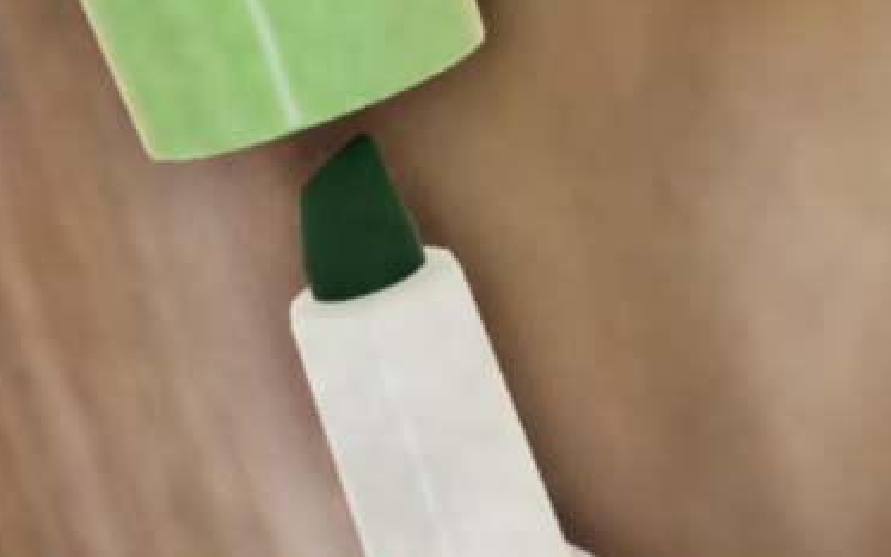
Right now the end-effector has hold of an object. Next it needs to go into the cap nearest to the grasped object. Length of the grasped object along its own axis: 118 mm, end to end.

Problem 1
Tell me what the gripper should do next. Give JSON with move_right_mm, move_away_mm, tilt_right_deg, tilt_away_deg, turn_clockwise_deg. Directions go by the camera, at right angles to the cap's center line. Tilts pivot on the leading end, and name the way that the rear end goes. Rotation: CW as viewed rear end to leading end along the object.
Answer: {"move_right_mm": -0.2, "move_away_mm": 1.7, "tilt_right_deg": 1, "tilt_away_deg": 0, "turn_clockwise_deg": 0}
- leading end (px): (337, 137)
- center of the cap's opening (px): (317, 94)
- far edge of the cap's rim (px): (310, 75)
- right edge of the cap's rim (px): (461, 42)
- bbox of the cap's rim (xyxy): [173, 40, 461, 152]
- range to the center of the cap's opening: 5.8 cm
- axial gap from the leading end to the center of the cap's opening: 1.8 mm
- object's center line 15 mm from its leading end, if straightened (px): (447, 440)
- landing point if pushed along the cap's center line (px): (322, 98)
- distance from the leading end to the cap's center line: 1.7 mm
